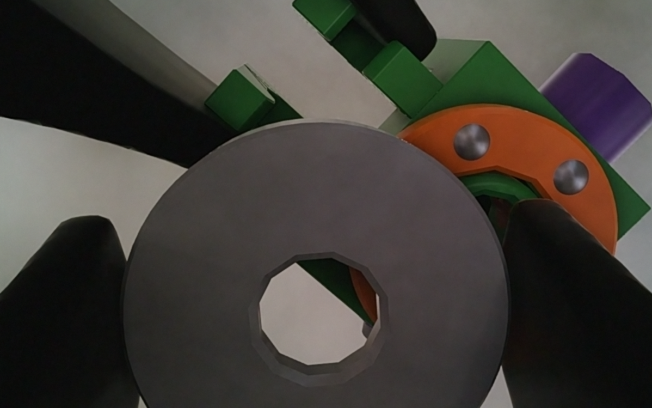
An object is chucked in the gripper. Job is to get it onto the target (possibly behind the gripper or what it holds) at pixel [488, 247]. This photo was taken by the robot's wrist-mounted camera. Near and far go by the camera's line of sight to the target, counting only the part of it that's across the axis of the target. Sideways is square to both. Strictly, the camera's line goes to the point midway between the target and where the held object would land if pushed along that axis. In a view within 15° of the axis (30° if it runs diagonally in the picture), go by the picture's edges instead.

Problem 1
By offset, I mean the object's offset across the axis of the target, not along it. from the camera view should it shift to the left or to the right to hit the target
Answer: to the right

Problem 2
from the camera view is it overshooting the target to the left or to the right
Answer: to the left

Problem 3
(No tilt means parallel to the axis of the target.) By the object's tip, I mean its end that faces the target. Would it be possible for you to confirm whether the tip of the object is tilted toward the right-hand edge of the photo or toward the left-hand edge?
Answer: It is tilted toward the left-hand edge.

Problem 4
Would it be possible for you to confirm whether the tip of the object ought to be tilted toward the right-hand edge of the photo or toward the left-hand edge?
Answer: It ought to be tilted toward the right-hand edge.

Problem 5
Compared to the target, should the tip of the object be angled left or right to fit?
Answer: Right.

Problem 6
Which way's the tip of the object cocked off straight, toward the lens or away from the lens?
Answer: Away
